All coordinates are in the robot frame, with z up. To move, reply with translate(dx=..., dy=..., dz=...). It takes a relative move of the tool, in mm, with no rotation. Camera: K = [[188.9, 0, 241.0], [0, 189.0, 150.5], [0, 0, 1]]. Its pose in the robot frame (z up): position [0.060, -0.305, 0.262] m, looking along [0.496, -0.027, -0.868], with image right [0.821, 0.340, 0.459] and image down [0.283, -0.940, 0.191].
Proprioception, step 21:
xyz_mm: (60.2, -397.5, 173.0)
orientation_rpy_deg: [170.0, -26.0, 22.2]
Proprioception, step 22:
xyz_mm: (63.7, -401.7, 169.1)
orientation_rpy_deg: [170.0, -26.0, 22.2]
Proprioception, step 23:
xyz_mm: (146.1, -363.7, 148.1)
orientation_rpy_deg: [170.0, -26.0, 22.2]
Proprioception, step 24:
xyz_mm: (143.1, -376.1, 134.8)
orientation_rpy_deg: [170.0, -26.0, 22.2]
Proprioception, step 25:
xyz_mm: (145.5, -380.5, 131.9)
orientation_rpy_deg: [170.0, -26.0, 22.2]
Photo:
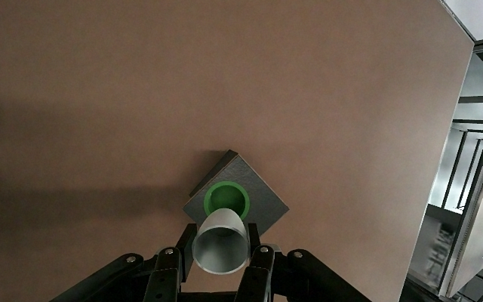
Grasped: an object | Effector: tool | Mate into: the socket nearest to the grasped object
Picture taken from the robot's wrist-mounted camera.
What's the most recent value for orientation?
[170.0, -26.0, 22.2]
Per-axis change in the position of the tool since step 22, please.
(81.8, 21.2, -37.2)
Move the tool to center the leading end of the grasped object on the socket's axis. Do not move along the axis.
translate(dx=-1.2, dy=4.2, dz=-0.6)
